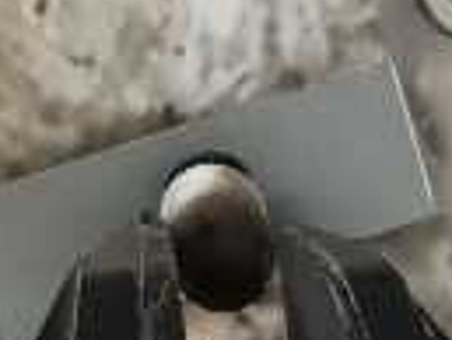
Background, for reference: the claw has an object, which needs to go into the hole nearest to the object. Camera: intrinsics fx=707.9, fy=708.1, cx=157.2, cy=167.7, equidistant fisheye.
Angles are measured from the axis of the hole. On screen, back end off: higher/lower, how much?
Lower, 19°
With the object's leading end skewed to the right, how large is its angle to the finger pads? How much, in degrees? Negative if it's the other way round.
0
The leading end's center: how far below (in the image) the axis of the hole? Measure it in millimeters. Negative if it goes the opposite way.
0
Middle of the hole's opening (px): [212, 205]
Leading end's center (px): [212, 213]
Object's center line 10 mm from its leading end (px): [217, 244]
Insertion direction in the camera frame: [0.04, -0.07, 1.00]
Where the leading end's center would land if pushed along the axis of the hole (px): [210, 206]
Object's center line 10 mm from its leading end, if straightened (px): [214, 222]
